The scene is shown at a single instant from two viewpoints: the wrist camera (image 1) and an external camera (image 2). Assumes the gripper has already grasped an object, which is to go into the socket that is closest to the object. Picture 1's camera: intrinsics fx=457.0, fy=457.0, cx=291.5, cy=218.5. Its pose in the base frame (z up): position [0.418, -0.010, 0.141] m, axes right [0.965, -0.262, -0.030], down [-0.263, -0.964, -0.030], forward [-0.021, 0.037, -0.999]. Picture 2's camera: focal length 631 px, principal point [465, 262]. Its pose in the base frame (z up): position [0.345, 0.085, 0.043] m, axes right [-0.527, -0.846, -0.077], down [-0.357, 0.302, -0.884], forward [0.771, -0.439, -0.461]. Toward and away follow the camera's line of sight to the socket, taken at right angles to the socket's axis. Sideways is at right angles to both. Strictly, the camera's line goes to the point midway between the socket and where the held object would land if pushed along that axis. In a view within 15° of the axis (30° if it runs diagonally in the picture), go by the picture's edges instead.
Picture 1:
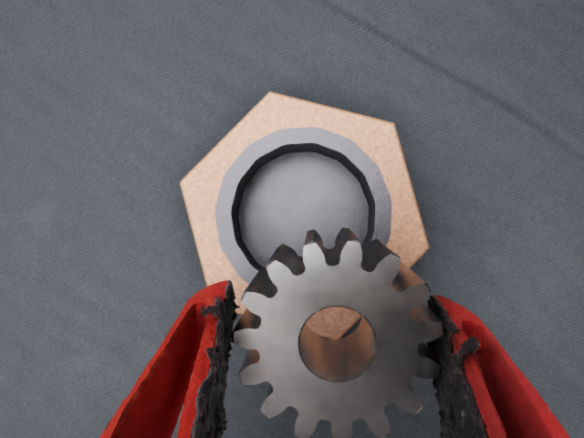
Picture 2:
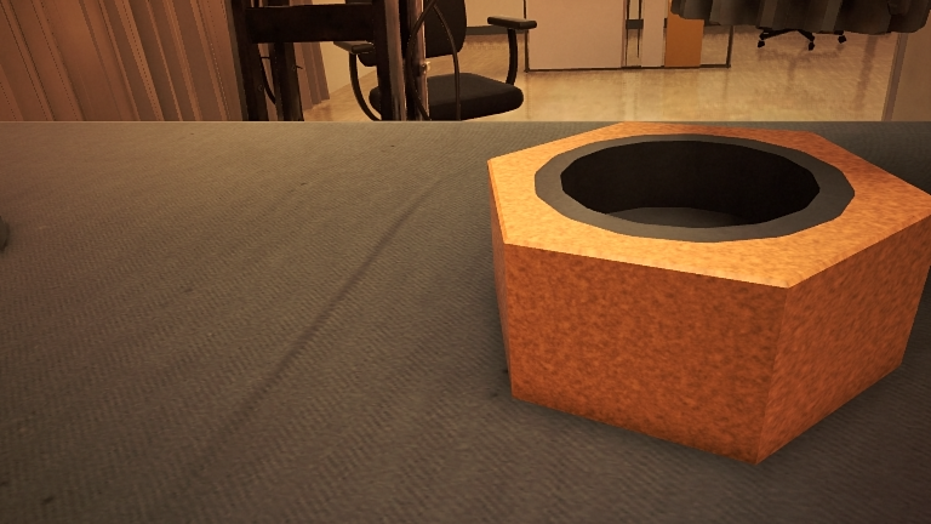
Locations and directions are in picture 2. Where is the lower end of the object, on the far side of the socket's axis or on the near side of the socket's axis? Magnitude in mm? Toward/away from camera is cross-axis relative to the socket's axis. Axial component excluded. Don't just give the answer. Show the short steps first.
Leading end at [788, 19], socket at [682, 177]
Gap along the axis ≈ 24.0 mm
Pushed straight in, it lands at [769, 144]
Its miss has a component of 36.7 px to the far side
Scale that way ≈ 1.68 px/mm
Offset = 36.7 / 1.68 = 21.8 mm
Answer: Far side, 21.8 mm
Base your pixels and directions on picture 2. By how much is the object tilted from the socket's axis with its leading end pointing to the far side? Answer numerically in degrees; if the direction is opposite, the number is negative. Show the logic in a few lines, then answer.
If it were straight, the object would be seen about 82° from end-on
It's seen about 85° from end-on
Its rear end leans 85 - 82 = 3° to the far side, so its leading end points to the near side
Answer: -3
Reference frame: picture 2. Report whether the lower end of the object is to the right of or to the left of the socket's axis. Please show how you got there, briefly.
Leading end at [788, 19], socket at [682, 177]
Gap along the axis ≈ 24.0 mm
Pushed straight in, it lands at [769, 144]
Its miss has a component of 82.8 px right
Scale that way ≈ 5.57 px/mm
Offset = 82.8 / 5.57 = 14.9 mm
Answer: Right
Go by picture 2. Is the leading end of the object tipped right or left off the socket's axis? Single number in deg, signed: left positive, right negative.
5
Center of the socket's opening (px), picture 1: [303, 214]
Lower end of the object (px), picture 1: [332, 310]
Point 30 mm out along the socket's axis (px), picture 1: [302, 209]
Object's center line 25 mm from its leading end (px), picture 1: [337, 343]
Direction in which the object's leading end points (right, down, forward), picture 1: [0.06, -0.06, 1.00]
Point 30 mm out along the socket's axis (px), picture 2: [697, 1]
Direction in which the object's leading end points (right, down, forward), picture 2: [-0.02, 0.89, 0.46]
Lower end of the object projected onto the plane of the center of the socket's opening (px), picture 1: [328, 296]
